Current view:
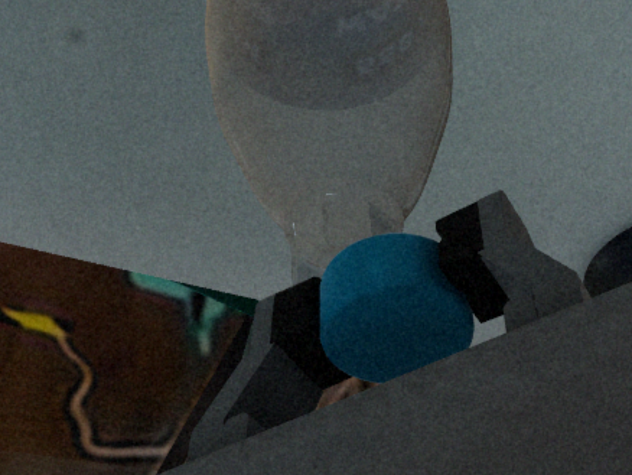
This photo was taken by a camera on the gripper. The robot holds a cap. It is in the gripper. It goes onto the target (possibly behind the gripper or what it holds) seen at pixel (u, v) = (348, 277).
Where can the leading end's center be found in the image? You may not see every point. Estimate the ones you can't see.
[393, 284]
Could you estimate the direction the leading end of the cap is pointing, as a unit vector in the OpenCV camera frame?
[-0.07, -0.72, 0.69]
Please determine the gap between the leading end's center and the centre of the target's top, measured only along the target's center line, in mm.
5.0 mm
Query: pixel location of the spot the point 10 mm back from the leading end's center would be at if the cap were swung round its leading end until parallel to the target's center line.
[398, 322]
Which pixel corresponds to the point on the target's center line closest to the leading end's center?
[349, 295]
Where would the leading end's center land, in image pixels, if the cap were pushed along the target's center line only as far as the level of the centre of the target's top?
[391, 266]
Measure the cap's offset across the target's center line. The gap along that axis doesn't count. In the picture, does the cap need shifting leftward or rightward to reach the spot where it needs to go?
It needs shifting leftward.
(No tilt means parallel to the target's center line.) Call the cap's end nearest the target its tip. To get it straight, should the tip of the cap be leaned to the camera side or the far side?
Lean it 4° to the camera side.
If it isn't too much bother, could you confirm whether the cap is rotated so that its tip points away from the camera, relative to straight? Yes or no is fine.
Yes
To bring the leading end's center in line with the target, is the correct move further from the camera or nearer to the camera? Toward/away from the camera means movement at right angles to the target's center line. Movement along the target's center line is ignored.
further
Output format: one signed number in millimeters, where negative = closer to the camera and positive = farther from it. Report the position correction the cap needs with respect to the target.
2.3
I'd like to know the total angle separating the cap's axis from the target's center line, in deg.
5 degrees
